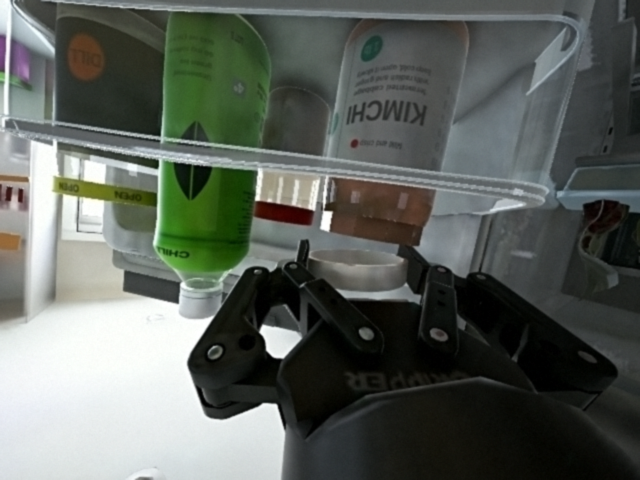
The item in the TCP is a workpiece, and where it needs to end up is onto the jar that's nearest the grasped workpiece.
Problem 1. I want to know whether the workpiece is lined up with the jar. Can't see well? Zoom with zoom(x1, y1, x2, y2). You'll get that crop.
zoom(230, 160, 430, 360)
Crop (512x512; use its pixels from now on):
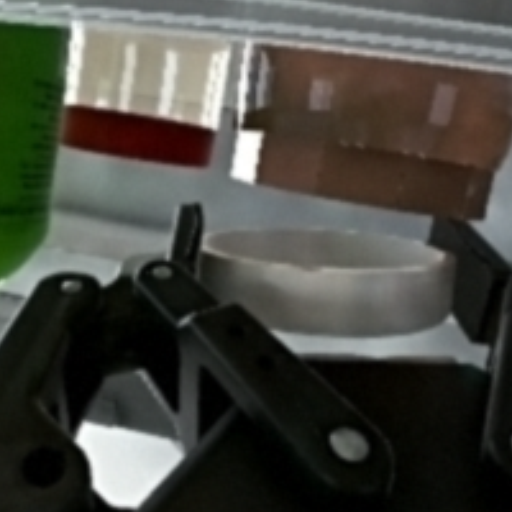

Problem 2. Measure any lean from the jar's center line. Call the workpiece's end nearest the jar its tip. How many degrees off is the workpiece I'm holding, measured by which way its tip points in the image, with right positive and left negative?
-7°

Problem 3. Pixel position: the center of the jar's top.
[351, 196]

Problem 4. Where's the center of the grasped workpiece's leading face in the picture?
[319, 244]

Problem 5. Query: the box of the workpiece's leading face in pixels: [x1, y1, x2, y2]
[193, 227, 456, 271]

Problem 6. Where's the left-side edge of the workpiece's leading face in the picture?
[197, 236]

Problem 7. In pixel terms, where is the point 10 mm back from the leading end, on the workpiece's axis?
[317, 278]

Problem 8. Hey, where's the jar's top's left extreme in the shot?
[234, 175]

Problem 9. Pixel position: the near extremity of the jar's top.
[353, 203]

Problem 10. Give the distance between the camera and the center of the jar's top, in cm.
15.1 cm

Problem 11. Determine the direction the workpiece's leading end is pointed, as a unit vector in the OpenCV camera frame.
[0.03, -1.00, -0.09]

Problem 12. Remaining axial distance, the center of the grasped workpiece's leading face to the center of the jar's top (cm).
1.6 cm

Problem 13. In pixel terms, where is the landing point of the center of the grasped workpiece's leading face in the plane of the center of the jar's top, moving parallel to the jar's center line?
[329, 191]

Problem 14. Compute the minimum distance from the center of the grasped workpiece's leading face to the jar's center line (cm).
0.9
